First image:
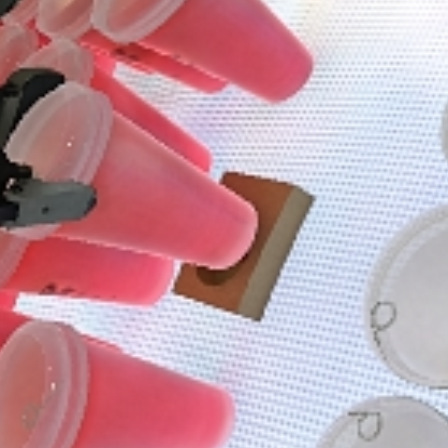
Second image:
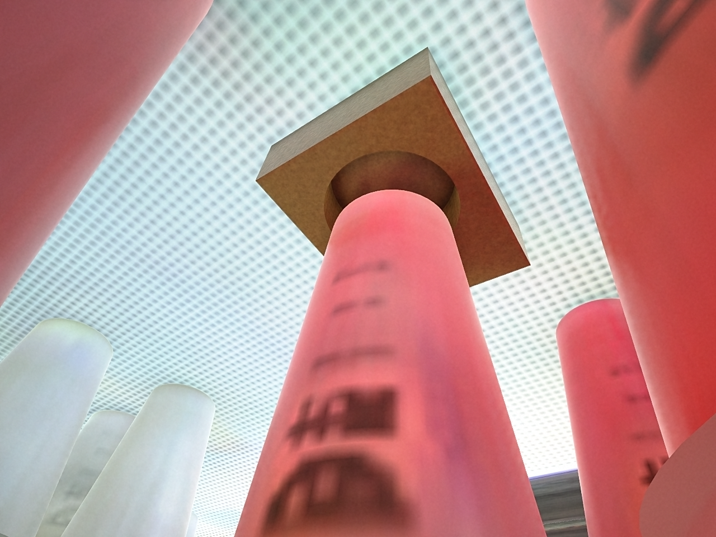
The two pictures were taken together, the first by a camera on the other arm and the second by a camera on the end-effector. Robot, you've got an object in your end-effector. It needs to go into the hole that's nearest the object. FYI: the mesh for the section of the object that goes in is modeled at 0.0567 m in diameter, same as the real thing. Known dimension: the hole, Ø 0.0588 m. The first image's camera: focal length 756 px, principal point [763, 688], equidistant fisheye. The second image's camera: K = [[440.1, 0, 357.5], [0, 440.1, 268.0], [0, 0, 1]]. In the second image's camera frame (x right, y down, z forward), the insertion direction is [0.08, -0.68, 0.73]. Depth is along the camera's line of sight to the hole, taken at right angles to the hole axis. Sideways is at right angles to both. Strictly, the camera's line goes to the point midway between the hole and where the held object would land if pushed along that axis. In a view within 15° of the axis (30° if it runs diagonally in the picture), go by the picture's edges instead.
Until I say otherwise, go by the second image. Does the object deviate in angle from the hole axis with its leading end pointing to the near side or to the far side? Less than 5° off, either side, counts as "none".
none
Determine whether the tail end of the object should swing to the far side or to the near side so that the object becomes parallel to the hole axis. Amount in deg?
far side, 1°
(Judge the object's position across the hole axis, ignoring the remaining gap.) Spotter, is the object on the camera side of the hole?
No
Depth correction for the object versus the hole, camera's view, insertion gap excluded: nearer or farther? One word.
nearer
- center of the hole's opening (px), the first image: [223, 249]
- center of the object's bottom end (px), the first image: [231, 236]
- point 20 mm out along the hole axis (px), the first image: [206, 242]
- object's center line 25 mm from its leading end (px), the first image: [210, 226]
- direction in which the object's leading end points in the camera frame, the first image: [0.04, -0.20, 0.98]
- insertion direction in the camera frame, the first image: [0.01, -0.21, 0.98]
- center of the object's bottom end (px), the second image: [391, 237]
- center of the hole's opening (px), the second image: [391, 212]
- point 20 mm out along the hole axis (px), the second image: [389, 241]
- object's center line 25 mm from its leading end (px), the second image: [391, 275]
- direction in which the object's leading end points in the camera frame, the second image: [0.06, -0.67, 0.74]
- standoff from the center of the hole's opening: 2.9 mm
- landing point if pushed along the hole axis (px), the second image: [391, 233]
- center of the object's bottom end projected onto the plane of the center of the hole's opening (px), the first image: [233, 237]
